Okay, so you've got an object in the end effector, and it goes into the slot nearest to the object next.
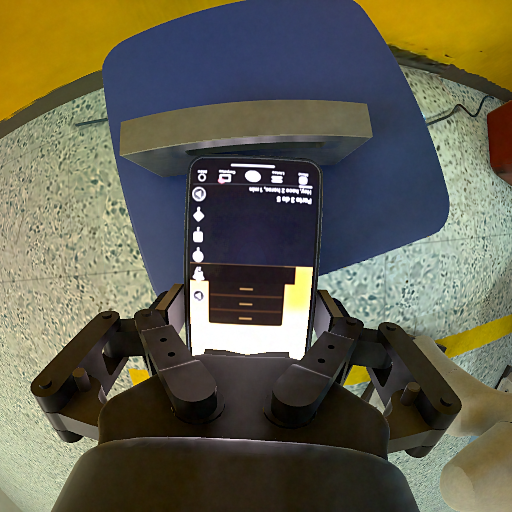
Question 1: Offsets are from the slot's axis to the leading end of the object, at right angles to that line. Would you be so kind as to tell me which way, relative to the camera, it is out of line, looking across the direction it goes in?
Away from the camera
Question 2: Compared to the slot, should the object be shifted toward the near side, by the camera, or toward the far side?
Toward the near side, 6 mm.
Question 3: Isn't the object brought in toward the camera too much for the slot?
No
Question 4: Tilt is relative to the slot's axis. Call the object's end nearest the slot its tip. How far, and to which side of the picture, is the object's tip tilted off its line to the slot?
7° to the right
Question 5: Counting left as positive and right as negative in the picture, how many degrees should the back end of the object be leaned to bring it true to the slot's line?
-7°
